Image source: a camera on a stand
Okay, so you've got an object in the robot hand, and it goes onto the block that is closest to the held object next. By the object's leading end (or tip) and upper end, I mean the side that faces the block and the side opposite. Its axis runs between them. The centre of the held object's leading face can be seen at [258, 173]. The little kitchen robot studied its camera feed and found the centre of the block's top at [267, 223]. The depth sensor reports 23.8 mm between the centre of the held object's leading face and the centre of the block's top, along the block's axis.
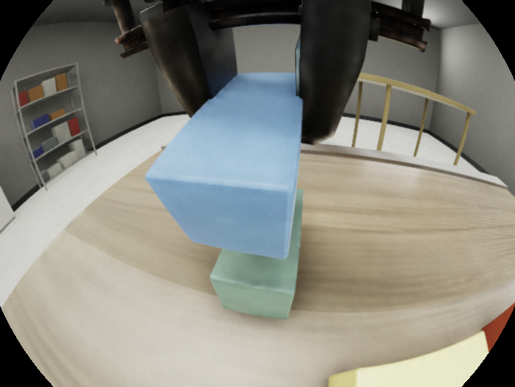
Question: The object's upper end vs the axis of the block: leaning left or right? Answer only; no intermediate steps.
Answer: Left

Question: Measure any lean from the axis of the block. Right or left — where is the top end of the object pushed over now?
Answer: It is pushed over to the left.

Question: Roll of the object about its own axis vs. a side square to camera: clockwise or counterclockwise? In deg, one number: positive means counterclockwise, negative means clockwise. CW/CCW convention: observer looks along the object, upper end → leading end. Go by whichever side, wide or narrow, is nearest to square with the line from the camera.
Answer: -17

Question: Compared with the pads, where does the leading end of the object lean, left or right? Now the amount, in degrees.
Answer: 0°

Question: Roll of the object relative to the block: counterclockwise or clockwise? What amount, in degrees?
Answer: Clockwise, 1°

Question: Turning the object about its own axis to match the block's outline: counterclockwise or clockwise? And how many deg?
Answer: Counterclockwise, 1°

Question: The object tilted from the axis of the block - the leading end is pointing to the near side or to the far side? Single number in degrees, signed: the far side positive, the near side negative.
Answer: 17

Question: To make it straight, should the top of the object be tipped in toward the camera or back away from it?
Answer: It should be tipped 17 degrees back away from the camera.

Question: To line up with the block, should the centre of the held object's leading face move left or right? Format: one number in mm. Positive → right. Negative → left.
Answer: 3.0

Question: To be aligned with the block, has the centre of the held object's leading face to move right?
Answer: Yes

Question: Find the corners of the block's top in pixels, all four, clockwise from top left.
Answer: [251, 183], [303, 188], [295, 293], [207, 277]

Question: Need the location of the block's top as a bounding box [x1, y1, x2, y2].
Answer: [207, 183, 303, 293]

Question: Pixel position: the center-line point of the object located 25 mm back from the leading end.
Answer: [251, 109]

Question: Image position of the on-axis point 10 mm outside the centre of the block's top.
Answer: [267, 204]

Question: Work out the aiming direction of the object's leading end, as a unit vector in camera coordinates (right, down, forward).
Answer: [0.09, 0.63, 0.77]

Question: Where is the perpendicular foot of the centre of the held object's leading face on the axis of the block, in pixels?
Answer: [267, 174]

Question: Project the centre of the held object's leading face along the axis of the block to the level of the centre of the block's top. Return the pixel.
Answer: [260, 222]
